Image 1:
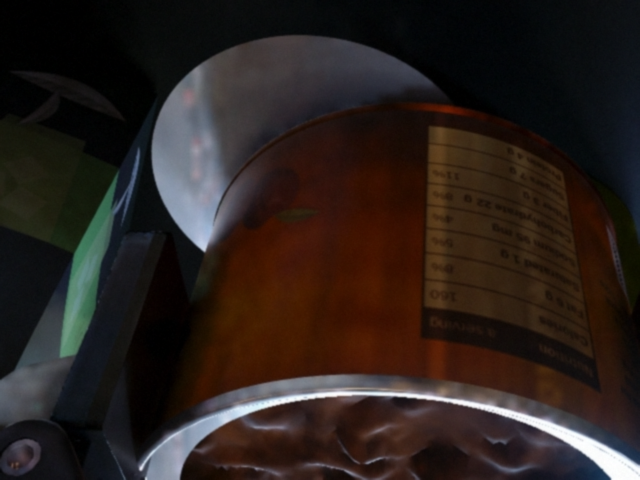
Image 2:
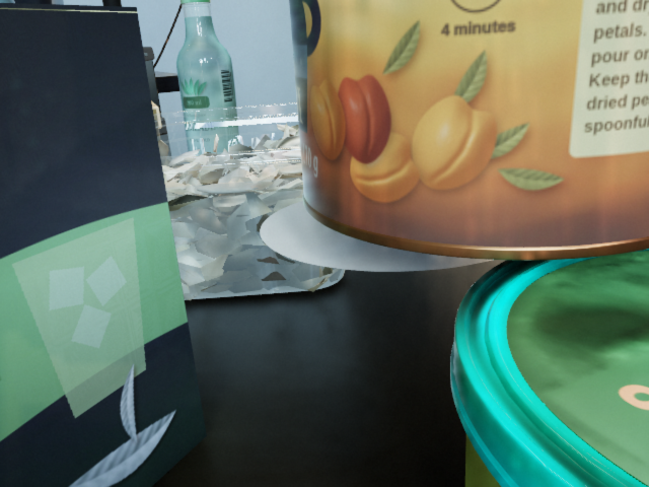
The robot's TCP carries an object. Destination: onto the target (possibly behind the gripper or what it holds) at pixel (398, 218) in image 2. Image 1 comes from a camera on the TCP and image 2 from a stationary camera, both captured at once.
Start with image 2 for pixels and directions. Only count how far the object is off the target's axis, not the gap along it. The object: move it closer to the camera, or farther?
Farther
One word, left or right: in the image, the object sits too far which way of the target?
right
